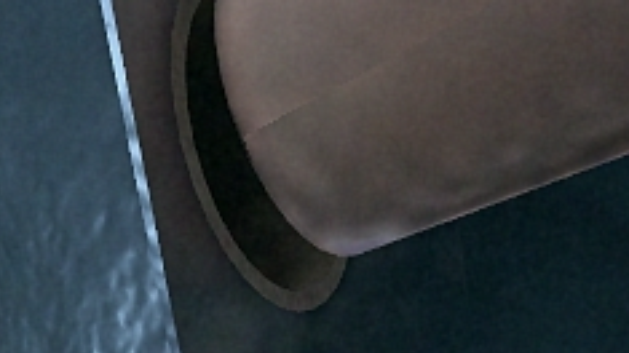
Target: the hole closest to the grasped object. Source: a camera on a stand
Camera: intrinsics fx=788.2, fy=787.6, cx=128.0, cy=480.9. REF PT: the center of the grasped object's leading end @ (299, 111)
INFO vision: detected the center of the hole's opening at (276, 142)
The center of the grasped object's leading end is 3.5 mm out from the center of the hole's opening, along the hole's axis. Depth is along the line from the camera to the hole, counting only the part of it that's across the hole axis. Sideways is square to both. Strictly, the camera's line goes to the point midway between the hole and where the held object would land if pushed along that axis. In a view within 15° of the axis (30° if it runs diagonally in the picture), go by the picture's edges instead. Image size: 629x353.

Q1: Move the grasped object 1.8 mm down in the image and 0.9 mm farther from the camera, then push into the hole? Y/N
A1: No. Swing the grasped object's tail end 5° down in the image, pivoting on its leading end. Then make that move, and slide it straight in.
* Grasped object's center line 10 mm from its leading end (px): (403, 56)
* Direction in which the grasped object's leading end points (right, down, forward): [-0.73, 0.15, 0.66]
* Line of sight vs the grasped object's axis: 68°
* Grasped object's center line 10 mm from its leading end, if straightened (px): (404, 66)
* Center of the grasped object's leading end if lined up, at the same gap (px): (308, 129)
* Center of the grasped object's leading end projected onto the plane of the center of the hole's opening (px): (266, 125)
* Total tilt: 5°
